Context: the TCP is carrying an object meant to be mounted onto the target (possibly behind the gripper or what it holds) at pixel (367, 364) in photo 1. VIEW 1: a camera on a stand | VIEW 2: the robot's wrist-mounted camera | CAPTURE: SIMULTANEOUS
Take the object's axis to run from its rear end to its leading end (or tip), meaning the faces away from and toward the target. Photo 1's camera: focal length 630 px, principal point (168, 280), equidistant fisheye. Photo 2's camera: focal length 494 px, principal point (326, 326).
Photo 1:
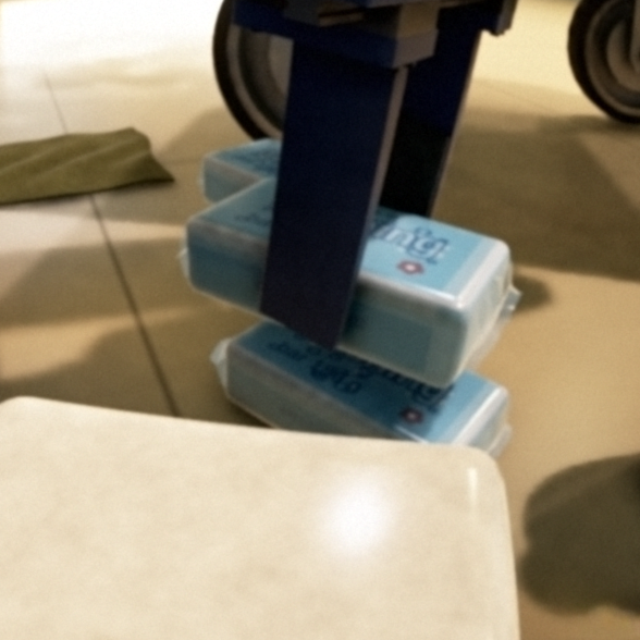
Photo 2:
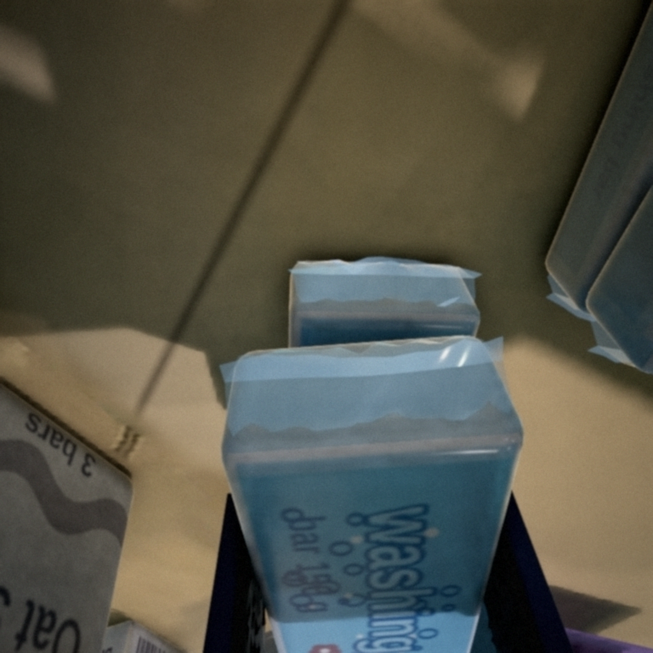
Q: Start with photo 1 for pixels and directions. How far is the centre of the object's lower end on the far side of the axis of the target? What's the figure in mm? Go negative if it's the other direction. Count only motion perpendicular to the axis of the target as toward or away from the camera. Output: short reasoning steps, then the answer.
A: Photo 1: leading end at (341, 304), target at (367, 364)
Photo 2: leading end at (363, 482), target at (369, 440)
Let g be the gap along the axis, d the offset away from photo 1's camera, and s the offset to the right in photo 1
s ≈ -11.5 mm
In photo 1 it looks 18.6 mm out along the axis: 0.8 g + 0.59 d + 0.02 s = 18.6
In photo 2 it looks -3.2 mm across the axis (right is positive): 0.95 d + 0.32 s = -3.2
Solving: g = 23.2 mm, d = 0.5 mm
Answer: +0.5

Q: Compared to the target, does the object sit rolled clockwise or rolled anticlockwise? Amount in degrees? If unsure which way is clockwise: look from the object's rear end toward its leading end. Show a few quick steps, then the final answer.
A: Across its leading end, its midline runs from (230, 264) to (471, 352)
Matched to the target, that would run from (240, 259) to (465, 361)
So it's rolled about 7° anticlockwise
Answer: Anticlockwise, 7 deg

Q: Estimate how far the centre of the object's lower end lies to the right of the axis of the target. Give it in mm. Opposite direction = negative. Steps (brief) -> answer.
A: Leading end at (341, 304), target at (367, 364)
Gap along the axis ≈ 22.9 mm
Pushed straight on, it lands at (335, 359)
Its miss has a component of 32.0 px to the left
Scale that way ≈ 2.78 px/mm
Offset = 32.0 / 2.78 = 11.5 mm
Answer: -11.5
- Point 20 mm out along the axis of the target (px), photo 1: (374, 317)
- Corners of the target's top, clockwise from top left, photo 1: (225, 340), (306, 292), (510, 387), (448, 464)
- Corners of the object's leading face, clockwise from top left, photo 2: (239, 347), (477, 330), (442, 568), (290, 579)
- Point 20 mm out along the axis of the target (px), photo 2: (377, 495)
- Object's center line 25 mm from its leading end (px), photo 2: (374, 578)
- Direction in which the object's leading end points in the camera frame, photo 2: [-0.04, -0.59, 0.81]
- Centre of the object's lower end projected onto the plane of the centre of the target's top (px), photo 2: (355, 416)
